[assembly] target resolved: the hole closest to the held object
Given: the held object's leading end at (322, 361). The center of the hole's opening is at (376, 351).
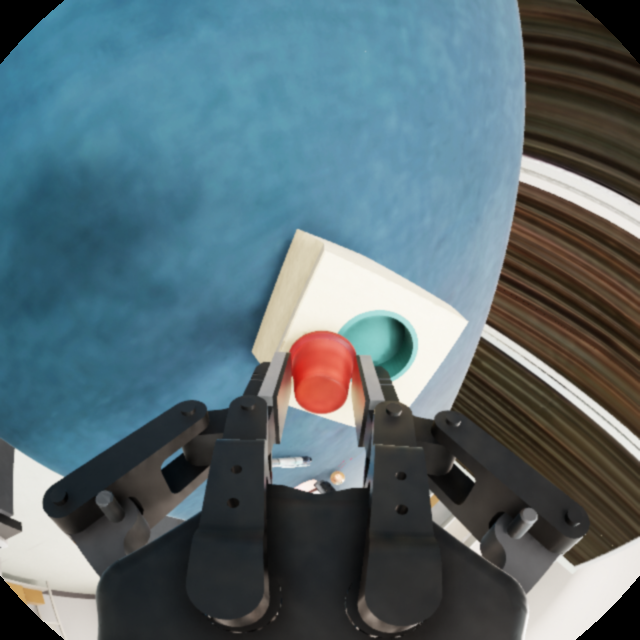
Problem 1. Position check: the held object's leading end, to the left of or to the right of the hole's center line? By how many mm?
26.5 mm left
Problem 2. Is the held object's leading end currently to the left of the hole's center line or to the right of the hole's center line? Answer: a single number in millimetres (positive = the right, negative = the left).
-26.5
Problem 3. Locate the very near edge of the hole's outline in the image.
(372, 316)
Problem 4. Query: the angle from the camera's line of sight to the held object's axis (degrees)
33
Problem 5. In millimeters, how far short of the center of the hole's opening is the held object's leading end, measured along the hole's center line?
1.8 mm
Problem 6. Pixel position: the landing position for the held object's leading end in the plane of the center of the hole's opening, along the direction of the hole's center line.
(322, 359)
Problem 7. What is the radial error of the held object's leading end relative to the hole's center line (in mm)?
26.5
